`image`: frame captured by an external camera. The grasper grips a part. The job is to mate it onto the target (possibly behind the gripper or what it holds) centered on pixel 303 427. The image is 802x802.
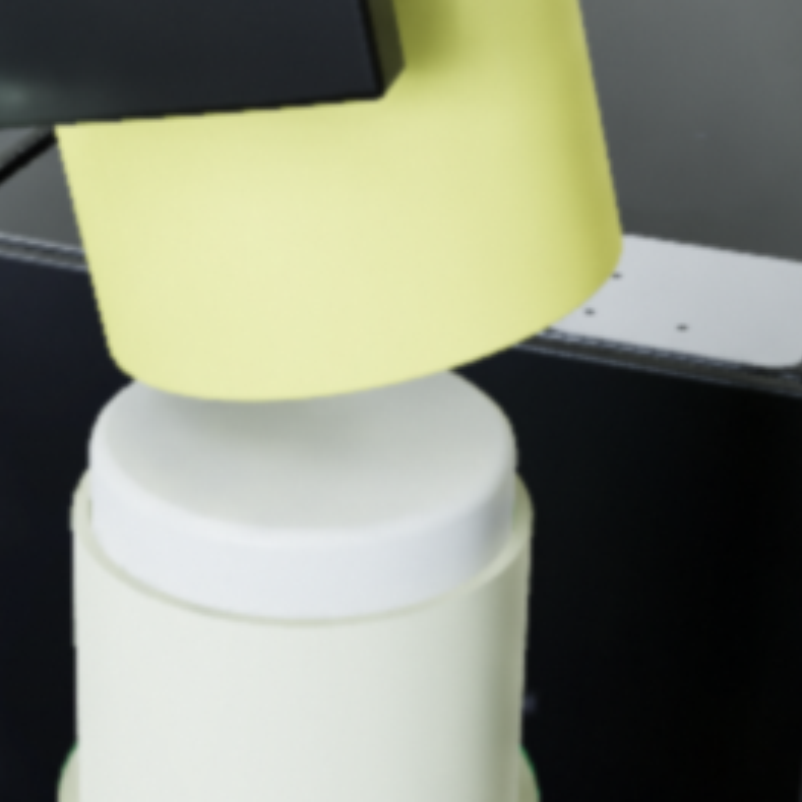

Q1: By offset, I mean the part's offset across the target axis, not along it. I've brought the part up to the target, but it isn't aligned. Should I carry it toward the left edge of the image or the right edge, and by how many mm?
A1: The left edge, 3 mm
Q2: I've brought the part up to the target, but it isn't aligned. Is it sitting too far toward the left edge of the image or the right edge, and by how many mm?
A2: The right edge, 3 mm
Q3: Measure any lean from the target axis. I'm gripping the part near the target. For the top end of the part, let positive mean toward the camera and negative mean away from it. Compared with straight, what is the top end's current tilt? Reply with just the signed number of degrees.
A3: -3
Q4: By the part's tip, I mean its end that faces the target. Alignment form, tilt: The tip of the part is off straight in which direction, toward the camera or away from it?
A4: The tip is off straight by 3° toward the camera.
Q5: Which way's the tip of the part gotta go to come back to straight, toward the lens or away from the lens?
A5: Away
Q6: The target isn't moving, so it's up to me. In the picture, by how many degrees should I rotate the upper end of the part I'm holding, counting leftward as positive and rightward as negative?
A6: -13°
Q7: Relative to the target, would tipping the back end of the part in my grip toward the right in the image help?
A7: Yes
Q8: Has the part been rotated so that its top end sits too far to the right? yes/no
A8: no
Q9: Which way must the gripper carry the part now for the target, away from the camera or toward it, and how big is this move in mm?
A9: Toward the camera, 5 mm.
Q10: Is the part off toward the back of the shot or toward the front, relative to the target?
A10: Toward the back
